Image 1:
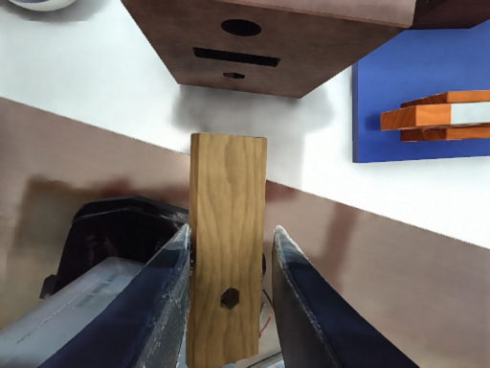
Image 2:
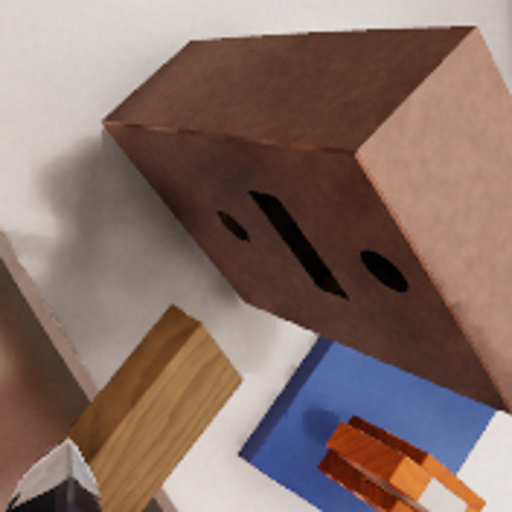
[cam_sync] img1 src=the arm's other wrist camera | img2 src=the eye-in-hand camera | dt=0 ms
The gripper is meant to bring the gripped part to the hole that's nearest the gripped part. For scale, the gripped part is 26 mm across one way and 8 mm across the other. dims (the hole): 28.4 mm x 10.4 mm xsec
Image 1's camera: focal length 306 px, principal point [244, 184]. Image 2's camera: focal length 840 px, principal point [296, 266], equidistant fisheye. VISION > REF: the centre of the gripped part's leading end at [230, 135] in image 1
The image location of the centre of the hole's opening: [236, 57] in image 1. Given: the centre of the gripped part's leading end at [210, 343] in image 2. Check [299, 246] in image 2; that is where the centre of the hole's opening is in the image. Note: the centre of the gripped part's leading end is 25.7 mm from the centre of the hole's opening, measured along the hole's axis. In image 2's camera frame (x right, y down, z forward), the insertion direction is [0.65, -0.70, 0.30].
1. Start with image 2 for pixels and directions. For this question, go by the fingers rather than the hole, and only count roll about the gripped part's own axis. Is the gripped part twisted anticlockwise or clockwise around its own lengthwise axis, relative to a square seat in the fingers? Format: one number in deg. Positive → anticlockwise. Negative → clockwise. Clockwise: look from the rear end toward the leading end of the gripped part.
-26.9
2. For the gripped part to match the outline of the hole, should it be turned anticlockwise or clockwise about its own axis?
anticlockwise
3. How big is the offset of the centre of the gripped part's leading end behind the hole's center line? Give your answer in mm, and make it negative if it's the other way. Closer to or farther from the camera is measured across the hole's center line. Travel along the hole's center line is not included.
0.5
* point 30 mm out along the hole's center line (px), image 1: [228, 148]
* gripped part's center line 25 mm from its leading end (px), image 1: [228, 208]
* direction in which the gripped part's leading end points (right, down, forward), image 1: [0.04, -1.00, -0.07]
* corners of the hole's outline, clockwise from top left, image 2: [246, 189], [276, 196], [350, 300], [319, 289]
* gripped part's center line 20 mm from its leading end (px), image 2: [143, 427]
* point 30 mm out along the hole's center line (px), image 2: [194, 359]
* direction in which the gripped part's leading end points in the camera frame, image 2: [0.59, -0.75, 0.29]
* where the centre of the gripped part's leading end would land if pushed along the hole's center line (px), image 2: [299, 247]
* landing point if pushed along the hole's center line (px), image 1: [237, 58]
